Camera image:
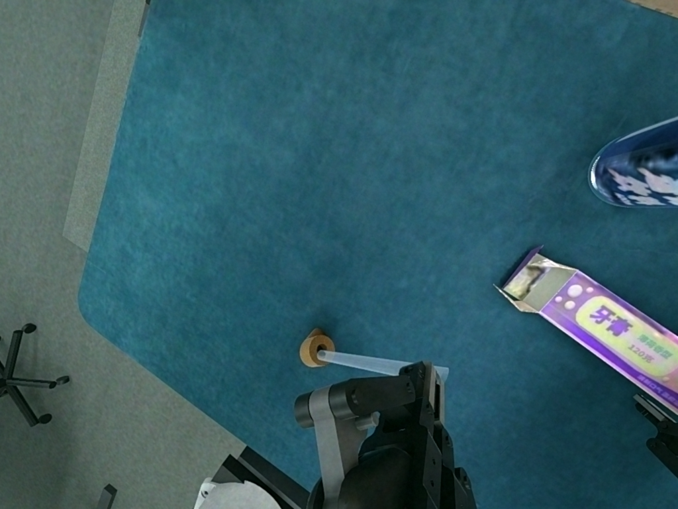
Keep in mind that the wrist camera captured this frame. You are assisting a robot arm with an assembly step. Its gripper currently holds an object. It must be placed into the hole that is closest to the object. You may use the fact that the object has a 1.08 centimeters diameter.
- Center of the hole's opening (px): (322,350)
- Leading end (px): (321,355)
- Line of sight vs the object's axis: 25.1°
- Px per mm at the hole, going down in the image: 0.9
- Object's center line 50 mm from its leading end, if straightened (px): (343,351)
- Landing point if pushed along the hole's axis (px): (317,355)

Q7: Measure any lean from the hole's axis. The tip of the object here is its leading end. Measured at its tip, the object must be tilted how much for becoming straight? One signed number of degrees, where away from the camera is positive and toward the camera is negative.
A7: -3.2°

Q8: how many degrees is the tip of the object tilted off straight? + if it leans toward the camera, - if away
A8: -3.2°

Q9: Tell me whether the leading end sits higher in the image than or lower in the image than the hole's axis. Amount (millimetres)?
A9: Lower, 5.4 mm

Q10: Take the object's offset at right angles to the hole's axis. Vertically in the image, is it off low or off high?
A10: Low

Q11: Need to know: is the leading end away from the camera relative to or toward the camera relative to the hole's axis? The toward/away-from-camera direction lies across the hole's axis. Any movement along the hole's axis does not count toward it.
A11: Toward

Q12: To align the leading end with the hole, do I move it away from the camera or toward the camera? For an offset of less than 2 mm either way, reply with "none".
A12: Away

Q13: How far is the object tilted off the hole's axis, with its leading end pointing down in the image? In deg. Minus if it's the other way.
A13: -7.9

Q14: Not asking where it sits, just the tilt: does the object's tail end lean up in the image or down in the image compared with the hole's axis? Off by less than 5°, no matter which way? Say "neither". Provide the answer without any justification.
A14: Down
